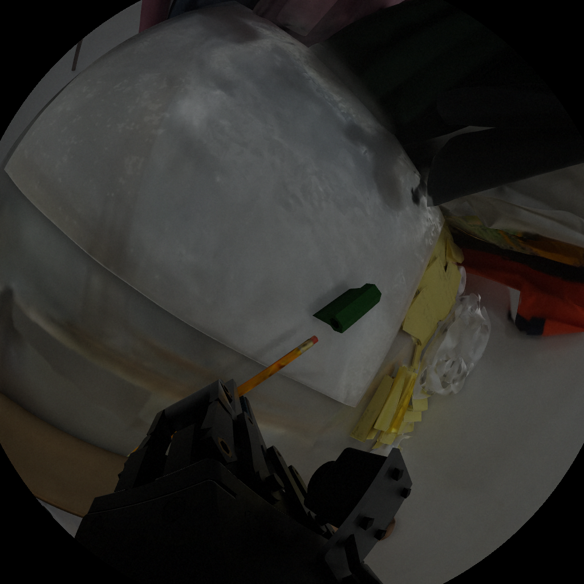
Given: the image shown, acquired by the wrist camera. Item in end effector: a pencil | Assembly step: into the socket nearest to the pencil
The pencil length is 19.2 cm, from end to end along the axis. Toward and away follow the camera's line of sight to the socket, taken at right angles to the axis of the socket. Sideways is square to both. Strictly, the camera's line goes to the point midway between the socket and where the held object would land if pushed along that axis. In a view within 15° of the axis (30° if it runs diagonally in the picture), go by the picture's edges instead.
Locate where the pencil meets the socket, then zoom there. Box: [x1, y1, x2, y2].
[260, 280, 360, 380]
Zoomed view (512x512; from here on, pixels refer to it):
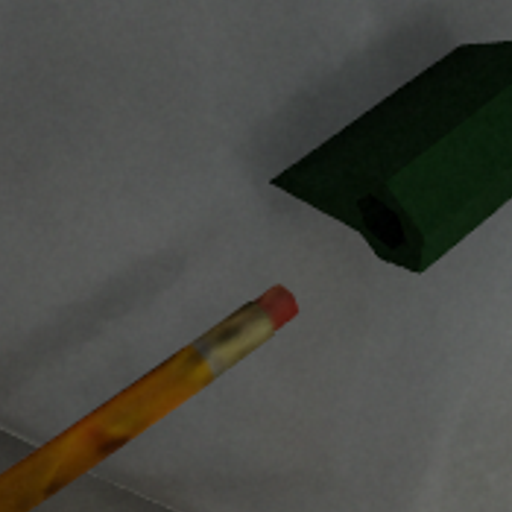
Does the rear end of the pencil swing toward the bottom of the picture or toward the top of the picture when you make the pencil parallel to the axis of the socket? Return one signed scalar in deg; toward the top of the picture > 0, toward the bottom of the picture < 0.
0
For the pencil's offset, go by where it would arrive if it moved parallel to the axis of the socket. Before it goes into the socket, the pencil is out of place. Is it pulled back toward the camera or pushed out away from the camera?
Pushed out
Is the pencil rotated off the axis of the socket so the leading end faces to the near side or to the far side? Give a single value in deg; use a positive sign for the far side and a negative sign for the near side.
1
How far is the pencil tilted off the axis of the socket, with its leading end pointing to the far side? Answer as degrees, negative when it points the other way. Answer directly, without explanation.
1
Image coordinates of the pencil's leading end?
(289, 297)
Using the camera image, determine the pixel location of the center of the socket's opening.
(381, 222)
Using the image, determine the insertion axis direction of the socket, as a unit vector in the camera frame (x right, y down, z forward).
[0.79, -0.49, 0.37]
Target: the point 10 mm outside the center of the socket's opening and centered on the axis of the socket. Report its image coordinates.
(337, 256)
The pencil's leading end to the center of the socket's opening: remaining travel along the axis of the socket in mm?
18.5 mm
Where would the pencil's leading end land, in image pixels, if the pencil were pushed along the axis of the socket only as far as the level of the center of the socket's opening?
(371, 234)
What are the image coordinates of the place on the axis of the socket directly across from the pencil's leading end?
(298, 286)
